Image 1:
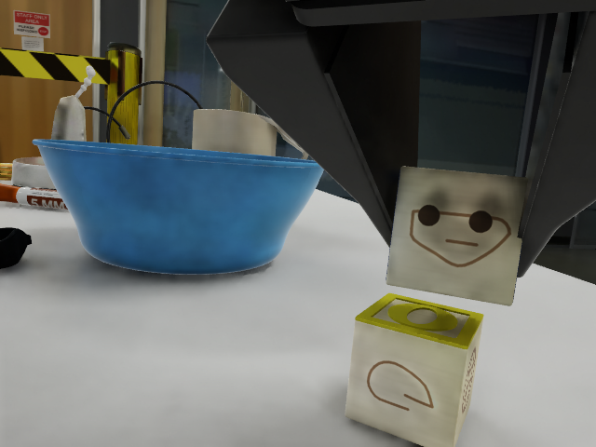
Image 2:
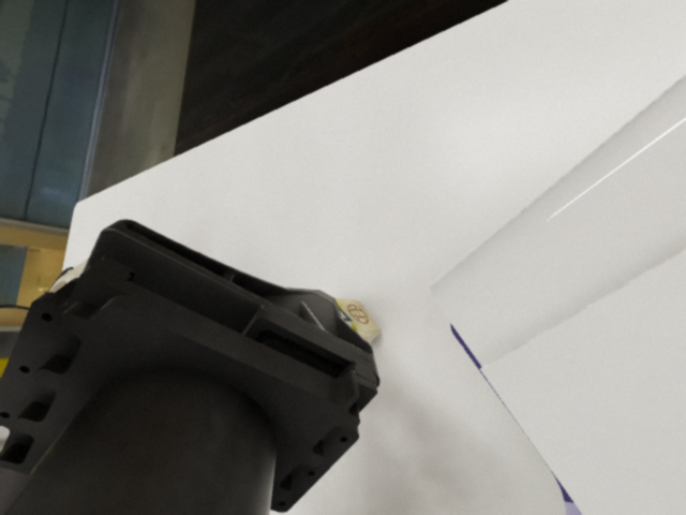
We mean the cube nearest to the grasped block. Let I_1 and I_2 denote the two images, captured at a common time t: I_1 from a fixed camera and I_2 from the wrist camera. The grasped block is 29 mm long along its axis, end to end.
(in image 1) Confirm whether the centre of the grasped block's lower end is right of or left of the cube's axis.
Right
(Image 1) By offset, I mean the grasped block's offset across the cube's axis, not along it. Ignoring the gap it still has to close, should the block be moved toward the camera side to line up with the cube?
No
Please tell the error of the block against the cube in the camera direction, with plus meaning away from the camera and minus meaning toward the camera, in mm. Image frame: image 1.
-4.0 mm
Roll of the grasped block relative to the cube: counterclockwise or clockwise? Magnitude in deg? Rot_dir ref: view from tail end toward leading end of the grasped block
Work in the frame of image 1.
Counterclockwise, 10°
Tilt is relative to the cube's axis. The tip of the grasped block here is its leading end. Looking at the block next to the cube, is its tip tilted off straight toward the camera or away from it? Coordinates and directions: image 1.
Its tip is tilted off toward the camera.
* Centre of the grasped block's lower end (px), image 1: (447, 284)
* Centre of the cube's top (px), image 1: (422, 315)
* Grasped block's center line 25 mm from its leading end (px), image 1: (460, 190)
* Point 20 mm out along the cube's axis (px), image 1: (431, 245)
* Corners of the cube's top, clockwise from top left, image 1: (353, 316), (388, 292), (484, 314), (468, 346)
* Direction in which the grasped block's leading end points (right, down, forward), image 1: [-0.11, 0.99, 0.09]
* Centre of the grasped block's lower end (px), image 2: (328, 325)
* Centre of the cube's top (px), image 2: (331, 328)
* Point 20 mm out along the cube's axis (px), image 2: (310, 328)
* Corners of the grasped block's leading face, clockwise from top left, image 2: (327, 292), (354, 322), (329, 360), (305, 329)
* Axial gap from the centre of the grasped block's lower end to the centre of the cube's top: 10.9 mm
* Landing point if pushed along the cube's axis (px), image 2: (339, 325)
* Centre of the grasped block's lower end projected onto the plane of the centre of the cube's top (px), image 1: (441, 323)
